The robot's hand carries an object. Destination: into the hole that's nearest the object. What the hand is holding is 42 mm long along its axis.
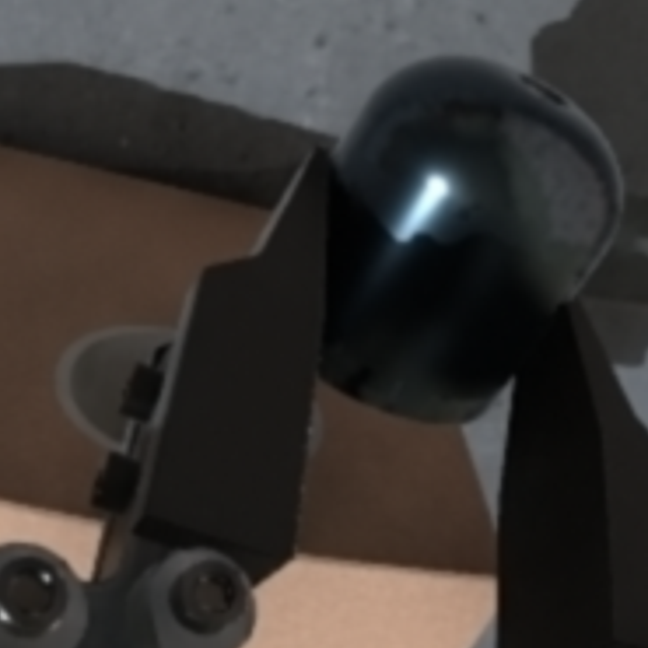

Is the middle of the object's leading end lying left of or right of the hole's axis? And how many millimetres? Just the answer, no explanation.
23.5 mm right
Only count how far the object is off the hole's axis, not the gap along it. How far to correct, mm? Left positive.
23.5 mm
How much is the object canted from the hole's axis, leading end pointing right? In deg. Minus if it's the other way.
-10
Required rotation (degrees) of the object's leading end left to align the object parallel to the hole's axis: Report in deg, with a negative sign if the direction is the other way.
-10
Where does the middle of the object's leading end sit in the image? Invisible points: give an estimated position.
[378, 339]
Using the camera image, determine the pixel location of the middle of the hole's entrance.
[191, 396]
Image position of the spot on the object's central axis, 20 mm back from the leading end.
[452, 228]
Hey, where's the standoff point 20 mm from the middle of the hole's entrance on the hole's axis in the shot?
[220, 288]
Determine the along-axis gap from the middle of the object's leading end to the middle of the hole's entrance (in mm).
21.7
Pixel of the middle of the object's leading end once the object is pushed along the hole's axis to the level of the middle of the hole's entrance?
[333, 452]
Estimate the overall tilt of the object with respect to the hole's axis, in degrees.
10
